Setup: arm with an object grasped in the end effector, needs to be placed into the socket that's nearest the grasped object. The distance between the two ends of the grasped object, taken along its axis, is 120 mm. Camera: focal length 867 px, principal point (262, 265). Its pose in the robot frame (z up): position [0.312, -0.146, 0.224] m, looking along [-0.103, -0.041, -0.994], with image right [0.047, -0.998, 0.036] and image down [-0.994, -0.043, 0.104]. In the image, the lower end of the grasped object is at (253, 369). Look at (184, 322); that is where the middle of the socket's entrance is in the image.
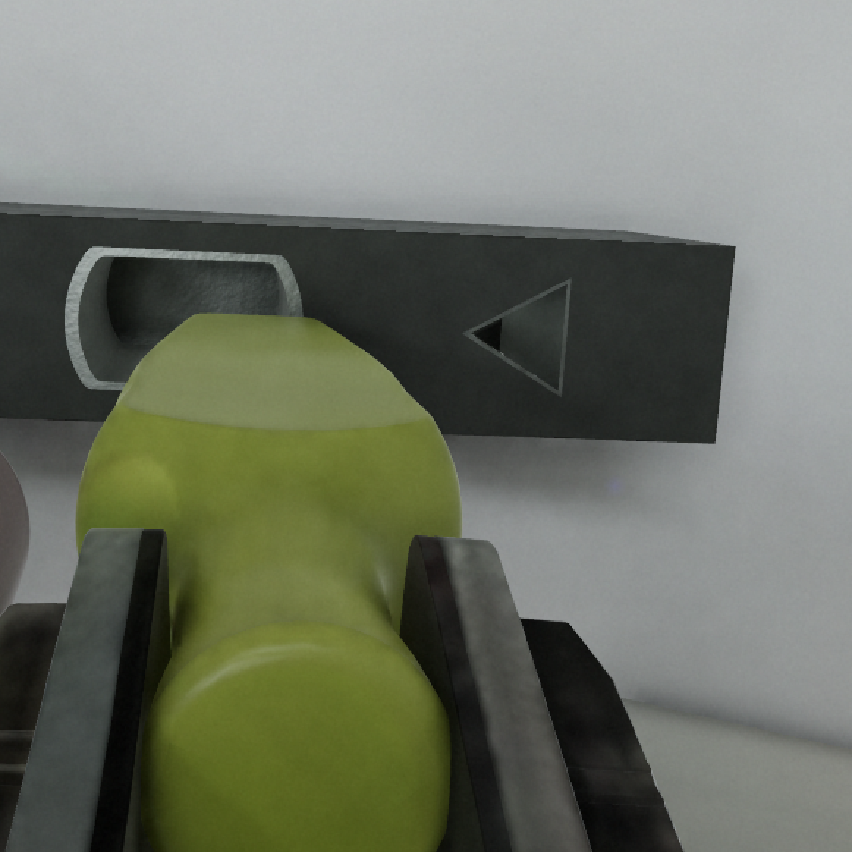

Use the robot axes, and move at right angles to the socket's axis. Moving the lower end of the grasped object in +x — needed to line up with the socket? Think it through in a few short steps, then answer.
Move right ≈ -13.9 mm, along [0.05, -1.00, 0.00]
Move down in the image ≈ -9.3 mm, along [-1.00, -0.05, 0.00]
x: -13.9 × 0.05 + -9.3 × -1.0 = 8.6 mm
Answer: Yes

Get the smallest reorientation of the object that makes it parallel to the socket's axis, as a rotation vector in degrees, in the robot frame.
[0, 0, 0]

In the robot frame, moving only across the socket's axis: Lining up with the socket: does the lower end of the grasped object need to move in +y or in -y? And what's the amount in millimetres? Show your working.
Move right ≈ -13.9 mm, along [0.05, -1.00, 0.00]
Move down in the image ≈ -9.3 mm, along [-1.00, -0.05, 0.00]
y: -13.9 × -1.0 + -9.3 × -0.05 = 14.4 mm
Answer: +y, 14.4 mm

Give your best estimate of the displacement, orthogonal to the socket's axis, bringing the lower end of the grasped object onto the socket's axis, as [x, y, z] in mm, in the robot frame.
[8.6, 14.3, 0.0]

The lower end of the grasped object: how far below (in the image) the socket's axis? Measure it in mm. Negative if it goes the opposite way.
+9.3

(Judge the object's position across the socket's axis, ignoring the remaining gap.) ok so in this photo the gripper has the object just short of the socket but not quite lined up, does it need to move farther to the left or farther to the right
farther to the left

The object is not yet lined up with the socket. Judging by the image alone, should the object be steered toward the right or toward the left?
Toward the left
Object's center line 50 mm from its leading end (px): (262, 447)

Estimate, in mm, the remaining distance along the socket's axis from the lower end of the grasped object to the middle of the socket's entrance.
Unclear when looking along the axis: roughly 0 to 5 mm. A side view would help.
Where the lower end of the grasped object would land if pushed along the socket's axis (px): (252, 366)
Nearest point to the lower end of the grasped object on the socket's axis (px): (183, 324)
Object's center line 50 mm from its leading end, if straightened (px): (261, 446)
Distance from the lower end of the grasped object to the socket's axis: 16.7 mm
